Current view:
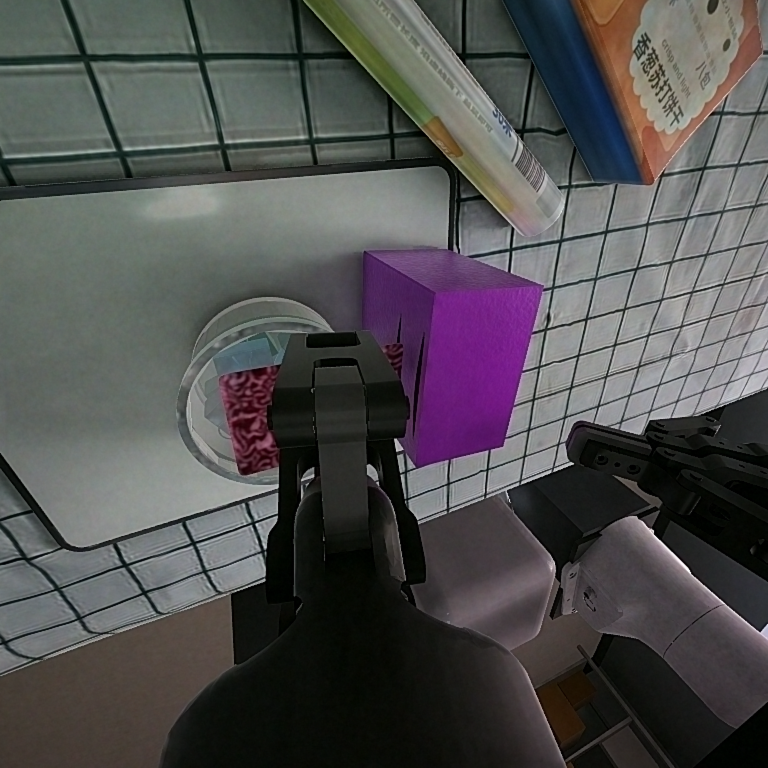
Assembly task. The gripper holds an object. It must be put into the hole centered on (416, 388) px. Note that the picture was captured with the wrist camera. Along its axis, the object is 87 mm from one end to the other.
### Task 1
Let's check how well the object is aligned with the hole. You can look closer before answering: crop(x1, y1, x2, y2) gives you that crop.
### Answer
crop(150, 250, 460, 560)
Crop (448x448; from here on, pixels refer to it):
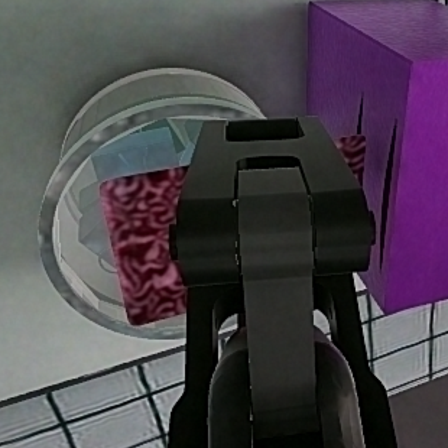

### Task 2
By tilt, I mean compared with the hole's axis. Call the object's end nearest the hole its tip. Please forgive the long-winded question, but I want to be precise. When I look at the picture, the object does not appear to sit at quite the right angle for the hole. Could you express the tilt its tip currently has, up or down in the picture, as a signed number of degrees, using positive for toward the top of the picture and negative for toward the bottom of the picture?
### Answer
+3°

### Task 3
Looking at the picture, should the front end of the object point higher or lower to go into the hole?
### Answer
lower

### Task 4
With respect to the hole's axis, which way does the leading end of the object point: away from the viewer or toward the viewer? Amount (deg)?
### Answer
away, 2°

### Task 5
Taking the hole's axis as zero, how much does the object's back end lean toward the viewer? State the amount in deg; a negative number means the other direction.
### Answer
2

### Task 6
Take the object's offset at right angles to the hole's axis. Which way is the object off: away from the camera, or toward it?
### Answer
away

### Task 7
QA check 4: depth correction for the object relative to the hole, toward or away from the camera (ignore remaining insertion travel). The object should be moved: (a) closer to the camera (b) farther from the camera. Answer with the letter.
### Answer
a
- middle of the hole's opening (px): [385, 200]
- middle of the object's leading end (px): [362, 202]
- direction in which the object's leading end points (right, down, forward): [0.91, -0.19, 0.38]
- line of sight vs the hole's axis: 65°
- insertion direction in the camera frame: [0.93, -0.14, 0.34]
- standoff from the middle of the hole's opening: 5.0 mm
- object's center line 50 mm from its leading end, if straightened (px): [227, 223]
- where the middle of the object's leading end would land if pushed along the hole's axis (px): [374, 200]
